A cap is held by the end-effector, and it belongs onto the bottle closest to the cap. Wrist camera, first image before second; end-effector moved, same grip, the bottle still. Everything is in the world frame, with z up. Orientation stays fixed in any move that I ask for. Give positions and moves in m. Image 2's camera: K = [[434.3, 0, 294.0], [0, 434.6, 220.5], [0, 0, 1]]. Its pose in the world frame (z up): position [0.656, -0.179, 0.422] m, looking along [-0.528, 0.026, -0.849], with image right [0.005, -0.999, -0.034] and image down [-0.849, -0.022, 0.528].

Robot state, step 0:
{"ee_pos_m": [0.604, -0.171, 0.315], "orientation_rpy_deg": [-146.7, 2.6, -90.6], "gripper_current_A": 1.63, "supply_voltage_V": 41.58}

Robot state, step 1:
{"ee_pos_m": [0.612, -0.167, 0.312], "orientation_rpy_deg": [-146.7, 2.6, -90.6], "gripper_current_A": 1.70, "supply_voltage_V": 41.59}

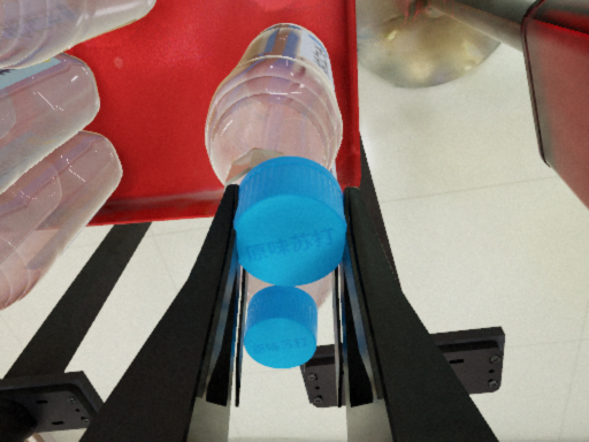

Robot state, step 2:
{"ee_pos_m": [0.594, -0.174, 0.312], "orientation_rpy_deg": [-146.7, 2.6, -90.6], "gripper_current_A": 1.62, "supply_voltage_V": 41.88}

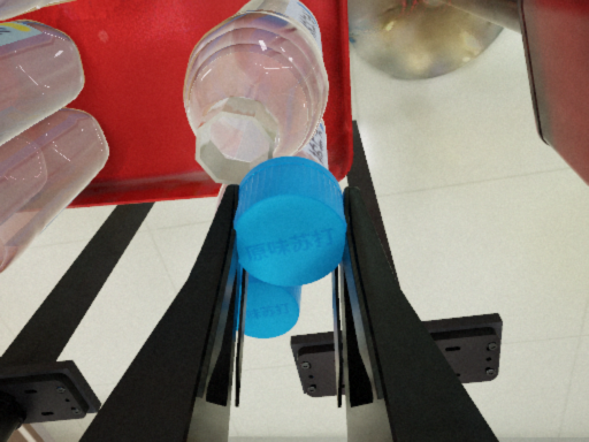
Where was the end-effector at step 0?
[0.604, -0.171, 0.315]
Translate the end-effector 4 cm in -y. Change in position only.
[0.000, -0.040, 0.000]
